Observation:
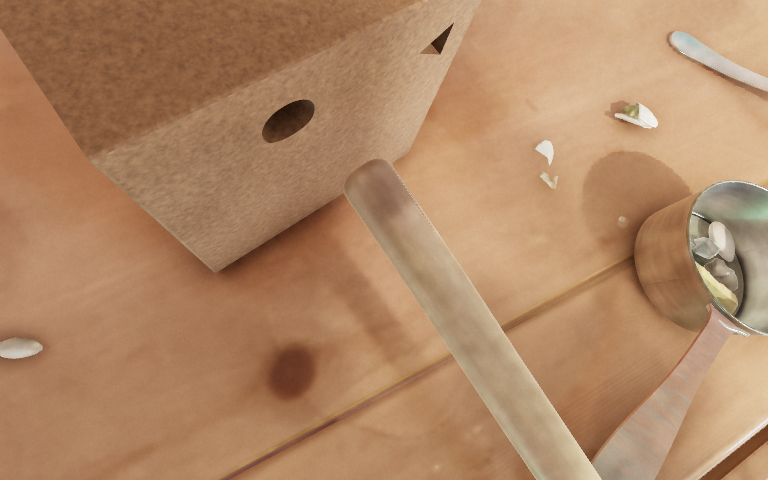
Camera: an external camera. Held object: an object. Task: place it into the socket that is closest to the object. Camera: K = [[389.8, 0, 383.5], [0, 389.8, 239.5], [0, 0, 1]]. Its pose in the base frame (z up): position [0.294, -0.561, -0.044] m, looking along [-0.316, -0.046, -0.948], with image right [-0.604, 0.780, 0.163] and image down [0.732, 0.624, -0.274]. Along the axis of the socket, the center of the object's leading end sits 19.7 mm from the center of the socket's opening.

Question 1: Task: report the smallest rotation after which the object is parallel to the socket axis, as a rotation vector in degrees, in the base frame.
[10, -3, 0]

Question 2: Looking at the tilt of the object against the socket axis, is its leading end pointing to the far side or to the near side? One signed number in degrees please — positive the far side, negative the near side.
-10

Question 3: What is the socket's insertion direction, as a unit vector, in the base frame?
[-0.25, -0.97, 0.00]

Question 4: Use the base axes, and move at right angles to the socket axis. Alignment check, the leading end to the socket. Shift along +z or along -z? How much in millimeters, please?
-z, 6.1 mm

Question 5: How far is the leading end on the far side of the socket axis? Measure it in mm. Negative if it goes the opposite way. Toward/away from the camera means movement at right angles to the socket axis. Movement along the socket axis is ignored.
-4.4

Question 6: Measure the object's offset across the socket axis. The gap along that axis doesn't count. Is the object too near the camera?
Yes
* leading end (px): [359, 167]
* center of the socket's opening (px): [289, 122]
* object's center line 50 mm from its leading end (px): [492, 364]
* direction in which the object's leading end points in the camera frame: [-0.56, -0.83, -0.05]
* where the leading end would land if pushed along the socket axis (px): [304, 96]
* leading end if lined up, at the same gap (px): [340, 190]
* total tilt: 11 deg
